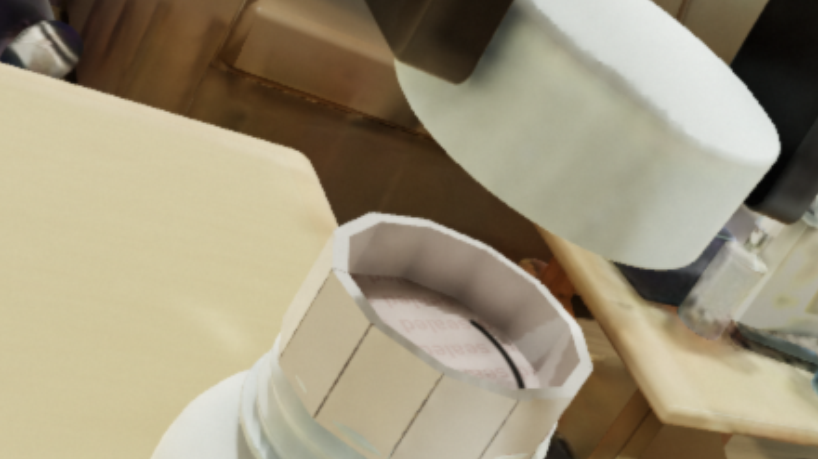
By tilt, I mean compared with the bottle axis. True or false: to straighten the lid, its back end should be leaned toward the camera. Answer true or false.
false
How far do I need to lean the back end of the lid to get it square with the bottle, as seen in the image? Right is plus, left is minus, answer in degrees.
-3.4°
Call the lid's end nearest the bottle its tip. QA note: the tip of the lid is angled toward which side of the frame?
Left
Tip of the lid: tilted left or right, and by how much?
Left by 3.4°
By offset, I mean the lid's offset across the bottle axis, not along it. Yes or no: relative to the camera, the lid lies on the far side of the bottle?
No
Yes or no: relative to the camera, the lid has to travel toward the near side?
No
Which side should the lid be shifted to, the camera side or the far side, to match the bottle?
The far side, 2.3 mm.
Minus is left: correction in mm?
1.1 mm
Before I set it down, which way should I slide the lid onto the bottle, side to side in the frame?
Right
